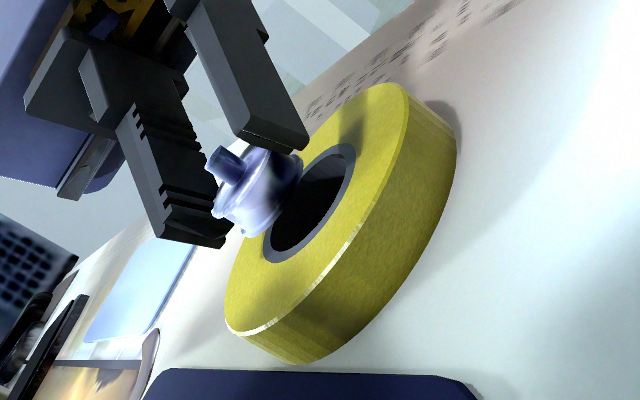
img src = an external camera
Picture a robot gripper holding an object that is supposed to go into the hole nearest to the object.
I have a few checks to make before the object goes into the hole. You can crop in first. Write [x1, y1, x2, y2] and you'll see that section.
[140, 60, 380, 300]
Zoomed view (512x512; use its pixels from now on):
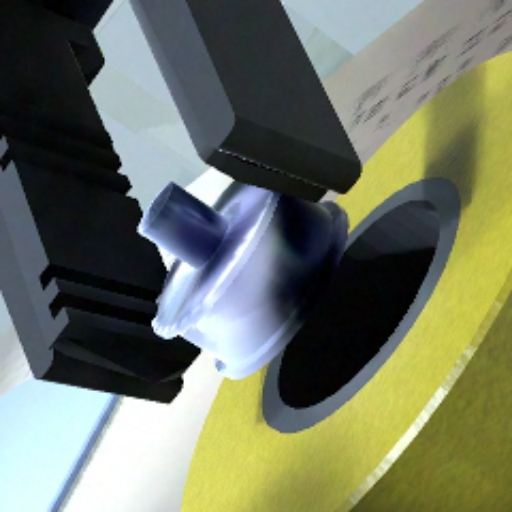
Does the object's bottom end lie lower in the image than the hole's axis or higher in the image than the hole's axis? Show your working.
Leading end at (283, 291), hole at (354, 302)
Gap along the axis ≈ 7.1 mm
Pushed straight in, it lands at (338, 327)
Its miss has a component of 30.6 px toward the bottom of the picture
Scale that way ≈ 9.58 px/mm
Offset = 30.6 / 9.58 = 3.2 mm
Answer: lower
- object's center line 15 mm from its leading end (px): (160, 212)
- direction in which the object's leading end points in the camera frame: [0.78, 0.52, 0.34]
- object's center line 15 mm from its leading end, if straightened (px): (160, 210)
